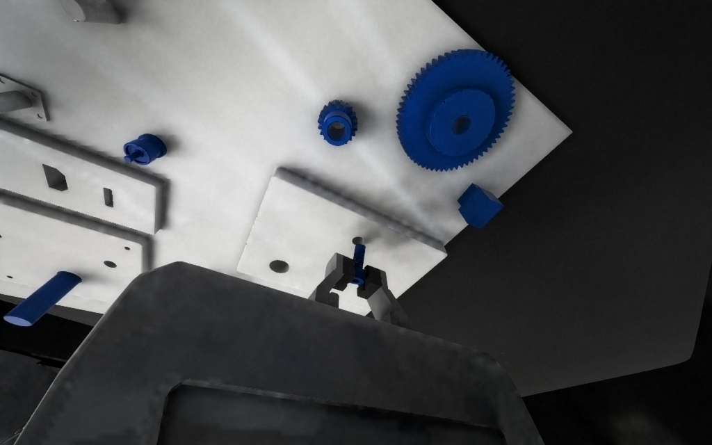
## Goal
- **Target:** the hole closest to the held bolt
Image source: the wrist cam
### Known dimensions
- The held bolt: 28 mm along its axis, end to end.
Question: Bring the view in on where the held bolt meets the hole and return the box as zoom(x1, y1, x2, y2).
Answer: zoom(310, 210, 410, 310)
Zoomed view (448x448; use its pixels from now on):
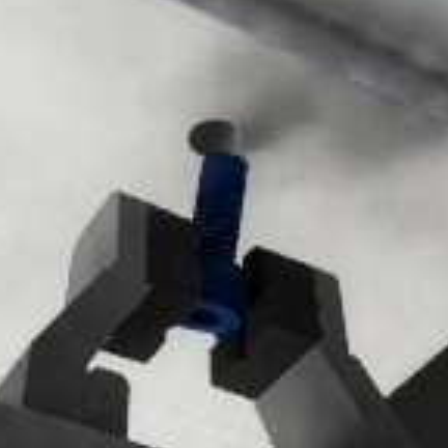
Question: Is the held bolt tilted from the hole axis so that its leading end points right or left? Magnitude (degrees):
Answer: 10° right
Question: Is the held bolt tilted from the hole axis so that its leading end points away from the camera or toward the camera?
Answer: Toward
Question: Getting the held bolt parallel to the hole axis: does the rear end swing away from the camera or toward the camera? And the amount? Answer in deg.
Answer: 14° toward
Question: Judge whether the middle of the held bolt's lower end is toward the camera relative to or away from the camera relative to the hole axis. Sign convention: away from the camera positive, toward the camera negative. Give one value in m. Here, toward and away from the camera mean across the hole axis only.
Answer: +0.0012
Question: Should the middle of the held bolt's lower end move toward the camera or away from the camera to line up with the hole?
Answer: Toward
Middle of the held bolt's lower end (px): [225, 162]
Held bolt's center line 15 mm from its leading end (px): [213, 241]
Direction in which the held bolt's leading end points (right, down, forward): [0.14, -0.80, 0.59]
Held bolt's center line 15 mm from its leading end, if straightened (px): [229, 228]
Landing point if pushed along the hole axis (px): [224, 143]
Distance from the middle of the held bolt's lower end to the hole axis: 0.0021 m
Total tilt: 18°
